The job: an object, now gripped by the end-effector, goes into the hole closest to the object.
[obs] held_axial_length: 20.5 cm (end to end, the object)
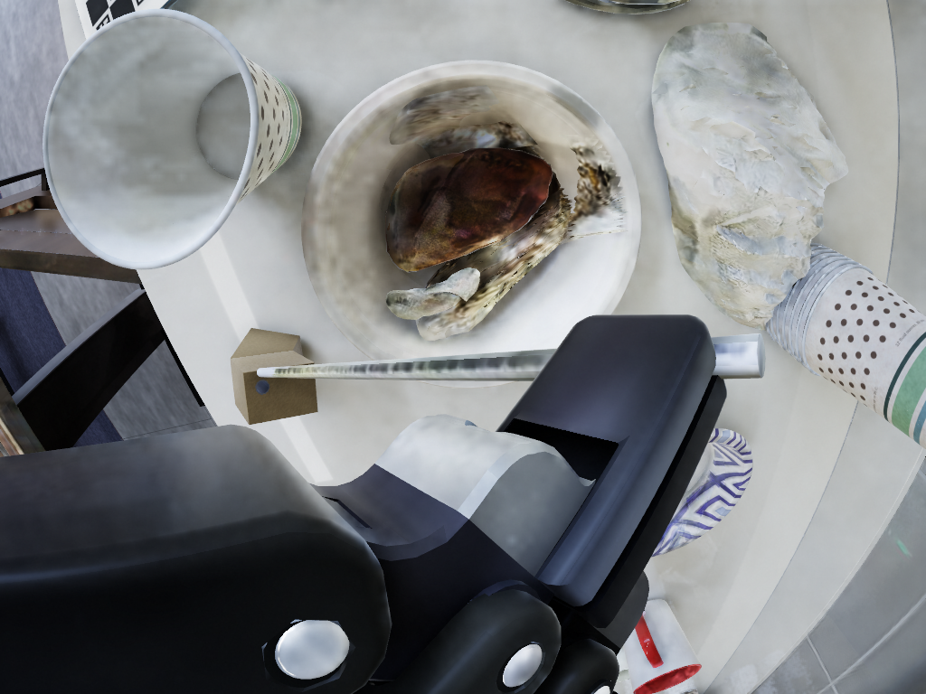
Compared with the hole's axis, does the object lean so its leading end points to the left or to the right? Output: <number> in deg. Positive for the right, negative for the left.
-3.7
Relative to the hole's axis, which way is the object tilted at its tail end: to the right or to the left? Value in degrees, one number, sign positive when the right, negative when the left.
3.7
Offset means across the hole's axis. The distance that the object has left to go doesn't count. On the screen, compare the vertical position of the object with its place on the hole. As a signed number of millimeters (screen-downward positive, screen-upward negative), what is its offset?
-8 mm
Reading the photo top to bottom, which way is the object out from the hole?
Toward the top
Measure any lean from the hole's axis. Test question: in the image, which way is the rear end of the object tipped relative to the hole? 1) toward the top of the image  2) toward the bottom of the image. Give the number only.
1
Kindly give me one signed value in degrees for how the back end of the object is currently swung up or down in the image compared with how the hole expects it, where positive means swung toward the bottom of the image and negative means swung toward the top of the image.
-11.6°
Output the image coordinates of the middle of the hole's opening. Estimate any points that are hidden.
x=262, y=387
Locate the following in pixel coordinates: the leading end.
x=261, y=372
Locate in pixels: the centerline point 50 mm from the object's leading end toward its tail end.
x=295, y=371
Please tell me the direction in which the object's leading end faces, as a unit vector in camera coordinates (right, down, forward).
[-0.66, 0.05, 0.75]
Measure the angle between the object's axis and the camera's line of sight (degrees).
15.8°
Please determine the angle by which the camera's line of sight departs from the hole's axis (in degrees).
19.4°
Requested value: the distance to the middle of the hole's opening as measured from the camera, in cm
23.0 cm
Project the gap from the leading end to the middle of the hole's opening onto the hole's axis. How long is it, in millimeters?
3 mm
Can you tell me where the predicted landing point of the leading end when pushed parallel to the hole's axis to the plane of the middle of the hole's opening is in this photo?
x=259, y=371
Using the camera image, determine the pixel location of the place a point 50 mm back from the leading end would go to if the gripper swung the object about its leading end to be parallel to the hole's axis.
x=291, y=399
